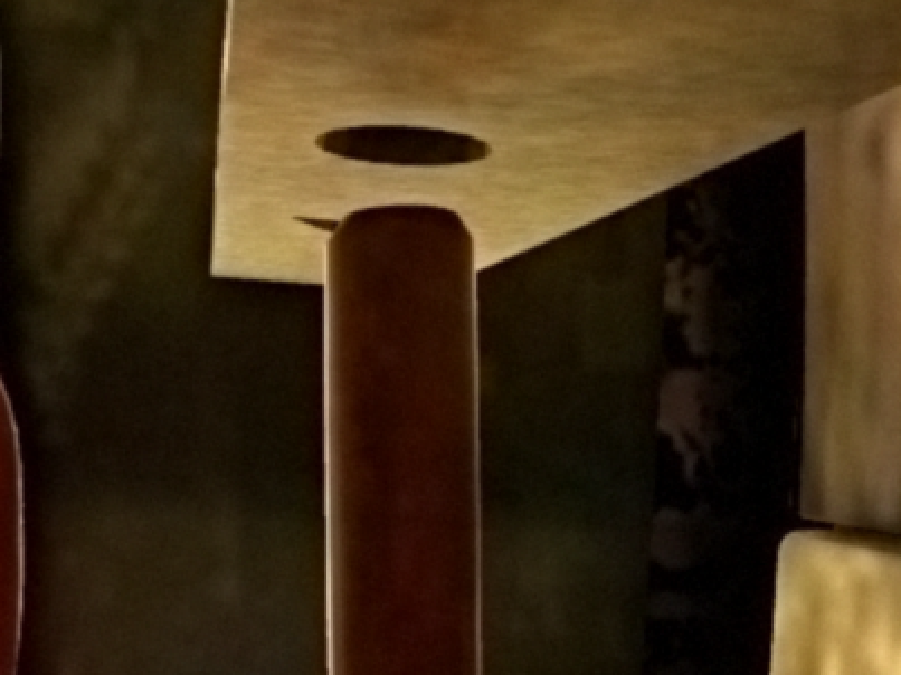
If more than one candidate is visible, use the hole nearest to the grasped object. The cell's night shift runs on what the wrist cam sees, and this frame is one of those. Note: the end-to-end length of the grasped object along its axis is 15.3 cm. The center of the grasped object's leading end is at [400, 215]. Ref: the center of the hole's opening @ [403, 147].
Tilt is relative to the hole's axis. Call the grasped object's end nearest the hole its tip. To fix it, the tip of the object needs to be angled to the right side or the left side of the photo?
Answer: It needs to be angled to the right side.

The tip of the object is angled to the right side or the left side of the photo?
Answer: It is angled to the left side.

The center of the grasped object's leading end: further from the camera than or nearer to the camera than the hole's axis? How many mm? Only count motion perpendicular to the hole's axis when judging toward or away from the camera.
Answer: nearer, 9.2 mm

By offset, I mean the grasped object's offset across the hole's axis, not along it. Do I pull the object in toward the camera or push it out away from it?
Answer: Push it out away from the camera, 9.2 mm.

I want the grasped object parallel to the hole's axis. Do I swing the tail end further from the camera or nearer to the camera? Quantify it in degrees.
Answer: further, 1°
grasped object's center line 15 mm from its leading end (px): [402, 471]
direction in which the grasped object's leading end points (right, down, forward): [-0.01, -0.98, 0.19]
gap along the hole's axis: 6.1 mm
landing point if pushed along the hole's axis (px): [406, 114]
